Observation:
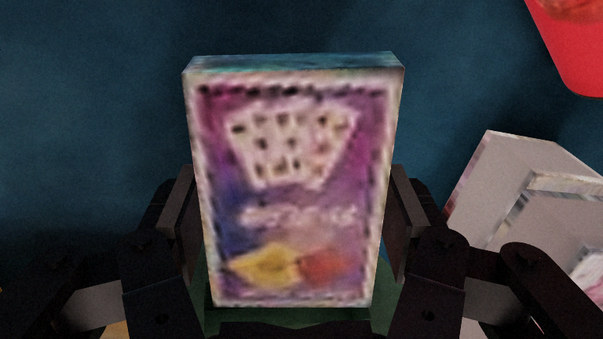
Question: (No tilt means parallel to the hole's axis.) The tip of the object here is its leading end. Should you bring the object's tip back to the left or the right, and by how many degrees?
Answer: The left, 7°
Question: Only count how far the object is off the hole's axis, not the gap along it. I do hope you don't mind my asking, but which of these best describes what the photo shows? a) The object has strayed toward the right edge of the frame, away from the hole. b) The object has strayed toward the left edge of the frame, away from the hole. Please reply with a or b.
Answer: a
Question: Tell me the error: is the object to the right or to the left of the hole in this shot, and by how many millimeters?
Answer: To the right, 1.7 millimeters
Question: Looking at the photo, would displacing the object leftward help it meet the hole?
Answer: Yes
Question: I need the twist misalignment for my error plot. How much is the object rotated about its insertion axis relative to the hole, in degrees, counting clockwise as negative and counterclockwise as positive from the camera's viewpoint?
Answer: -10°
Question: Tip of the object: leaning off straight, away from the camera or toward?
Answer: Toward
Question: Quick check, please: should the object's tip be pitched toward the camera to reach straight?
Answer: No
